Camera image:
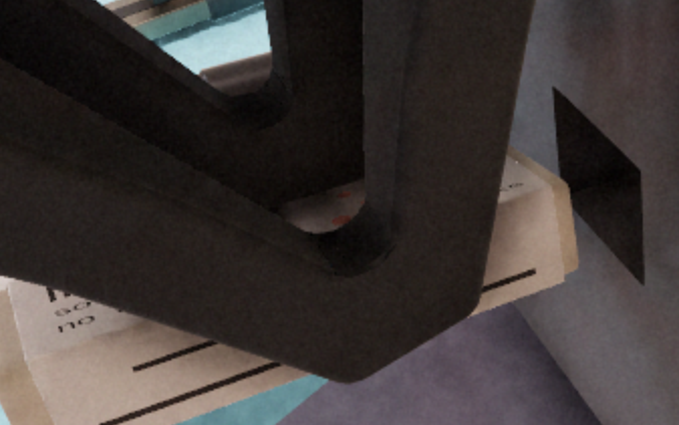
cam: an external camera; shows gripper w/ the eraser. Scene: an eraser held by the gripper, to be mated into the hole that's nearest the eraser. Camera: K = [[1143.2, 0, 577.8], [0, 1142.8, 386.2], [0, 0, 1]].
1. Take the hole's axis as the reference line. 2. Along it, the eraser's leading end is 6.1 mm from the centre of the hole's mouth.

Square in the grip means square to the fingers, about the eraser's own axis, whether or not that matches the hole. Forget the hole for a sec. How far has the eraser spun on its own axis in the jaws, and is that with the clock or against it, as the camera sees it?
17 degrees against the clock

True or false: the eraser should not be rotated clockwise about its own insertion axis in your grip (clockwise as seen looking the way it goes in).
False

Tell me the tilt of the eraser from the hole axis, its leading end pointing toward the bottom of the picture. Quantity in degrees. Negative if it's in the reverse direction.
-1

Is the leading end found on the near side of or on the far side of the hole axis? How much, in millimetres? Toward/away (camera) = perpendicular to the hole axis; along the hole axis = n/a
0 mm

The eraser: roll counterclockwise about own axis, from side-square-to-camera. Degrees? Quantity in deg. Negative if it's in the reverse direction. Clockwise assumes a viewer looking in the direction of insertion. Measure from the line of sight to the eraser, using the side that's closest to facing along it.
-26

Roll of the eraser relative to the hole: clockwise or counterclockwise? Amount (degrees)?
Counterclockwise, 8°

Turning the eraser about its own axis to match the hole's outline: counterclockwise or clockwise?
Clockwise

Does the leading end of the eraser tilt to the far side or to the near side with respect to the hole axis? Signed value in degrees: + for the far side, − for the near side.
3

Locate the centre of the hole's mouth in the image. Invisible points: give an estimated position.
(597, 184)

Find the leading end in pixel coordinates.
(540, 200)

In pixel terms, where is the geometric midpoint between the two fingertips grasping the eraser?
(371, 280)

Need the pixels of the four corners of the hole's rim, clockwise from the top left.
(551, 83), (641, 170), (644, 288), (561, 195)

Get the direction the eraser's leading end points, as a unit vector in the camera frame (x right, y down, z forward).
[0.87, -0.35, 0.34]

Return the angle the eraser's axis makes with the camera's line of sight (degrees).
69°

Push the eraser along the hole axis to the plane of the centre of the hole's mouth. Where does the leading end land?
(595, 183)
